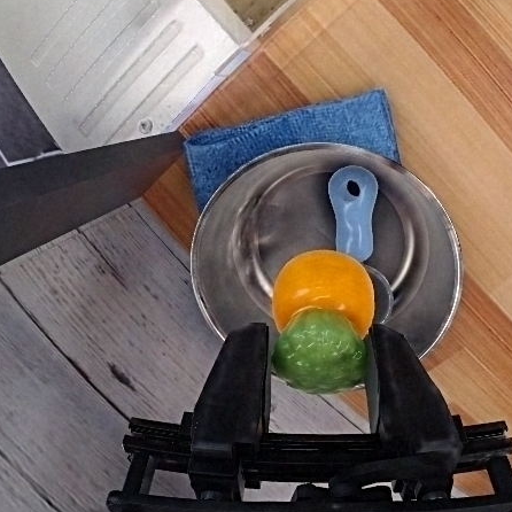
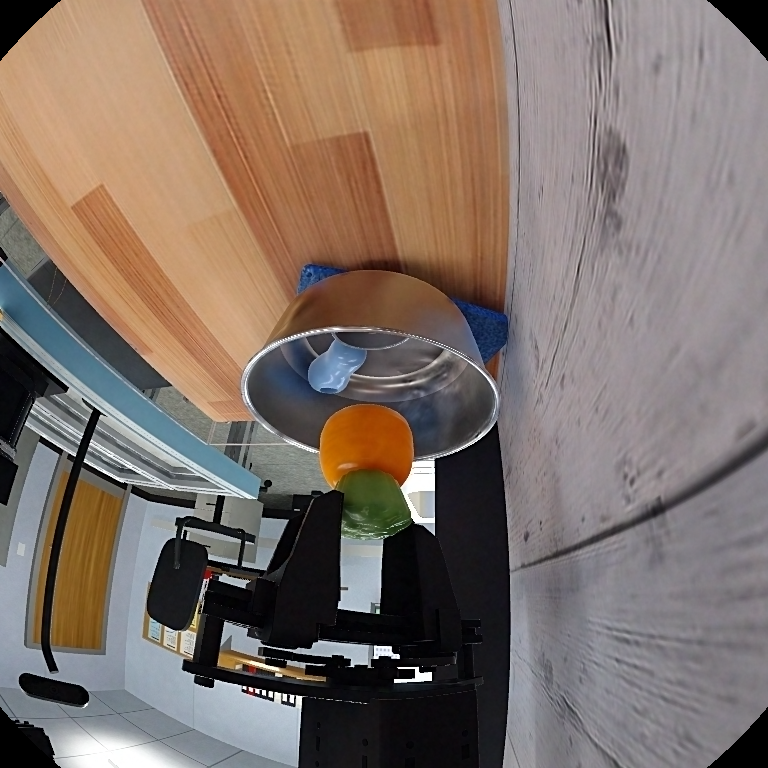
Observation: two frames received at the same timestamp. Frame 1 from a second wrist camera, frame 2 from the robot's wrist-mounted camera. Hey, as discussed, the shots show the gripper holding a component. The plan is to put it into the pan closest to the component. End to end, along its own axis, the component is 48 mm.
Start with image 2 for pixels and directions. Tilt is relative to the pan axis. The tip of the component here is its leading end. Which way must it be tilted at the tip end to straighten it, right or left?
right

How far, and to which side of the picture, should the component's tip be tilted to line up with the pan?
3° to the right

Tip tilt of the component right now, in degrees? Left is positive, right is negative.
+3°

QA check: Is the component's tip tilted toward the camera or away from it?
The tip is tilted 14° away from the camera.

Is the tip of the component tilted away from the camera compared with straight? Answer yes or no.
yes

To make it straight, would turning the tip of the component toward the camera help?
Yes

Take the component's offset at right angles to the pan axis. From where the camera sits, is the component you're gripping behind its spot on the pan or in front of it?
Behind

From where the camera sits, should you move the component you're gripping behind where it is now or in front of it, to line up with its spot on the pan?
In front
